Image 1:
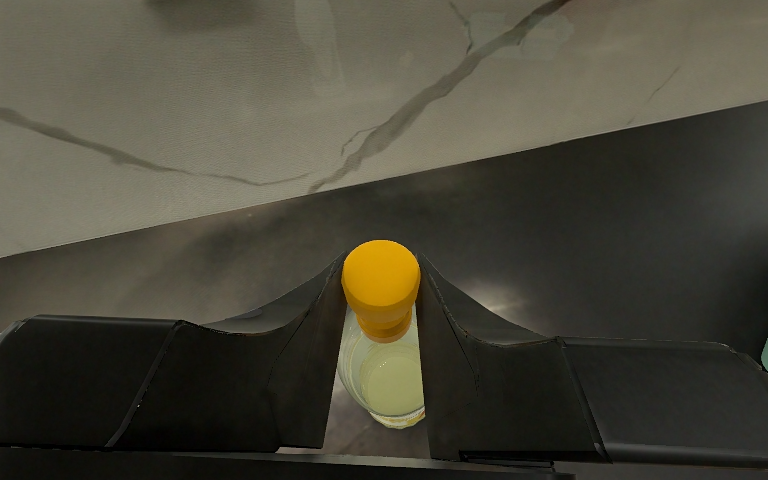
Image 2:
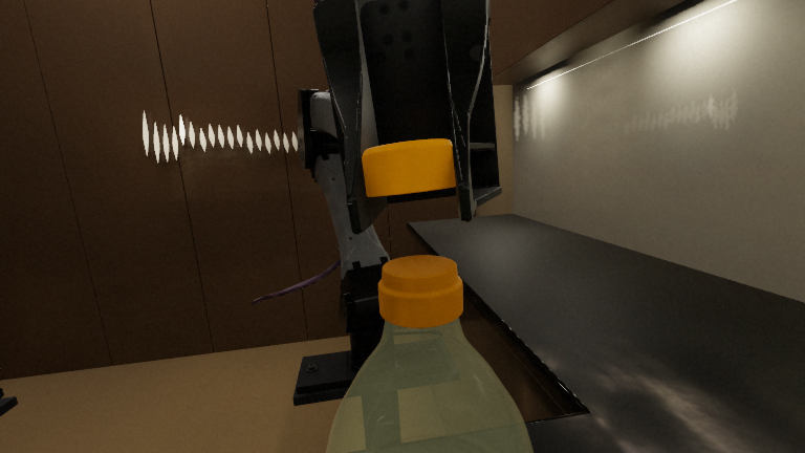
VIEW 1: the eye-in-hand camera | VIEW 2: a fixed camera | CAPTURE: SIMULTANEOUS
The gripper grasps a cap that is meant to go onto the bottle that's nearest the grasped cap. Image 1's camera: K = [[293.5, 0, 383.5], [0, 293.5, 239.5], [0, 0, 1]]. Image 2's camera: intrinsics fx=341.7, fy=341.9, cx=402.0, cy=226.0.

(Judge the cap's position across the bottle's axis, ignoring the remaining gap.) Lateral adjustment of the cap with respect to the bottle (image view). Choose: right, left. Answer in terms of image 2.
Right
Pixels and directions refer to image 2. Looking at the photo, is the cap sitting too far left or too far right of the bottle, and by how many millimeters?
Too far left, 0.9 mm
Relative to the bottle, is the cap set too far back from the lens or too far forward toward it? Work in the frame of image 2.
Too far back from the lens, 3.3 mm.
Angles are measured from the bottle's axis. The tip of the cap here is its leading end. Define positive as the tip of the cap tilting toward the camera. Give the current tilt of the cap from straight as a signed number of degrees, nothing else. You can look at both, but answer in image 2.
3
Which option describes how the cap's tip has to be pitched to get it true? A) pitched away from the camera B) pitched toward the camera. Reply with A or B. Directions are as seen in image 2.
A
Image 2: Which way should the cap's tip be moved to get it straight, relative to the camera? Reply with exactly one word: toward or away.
away
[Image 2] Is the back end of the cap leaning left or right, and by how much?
Left, 3°
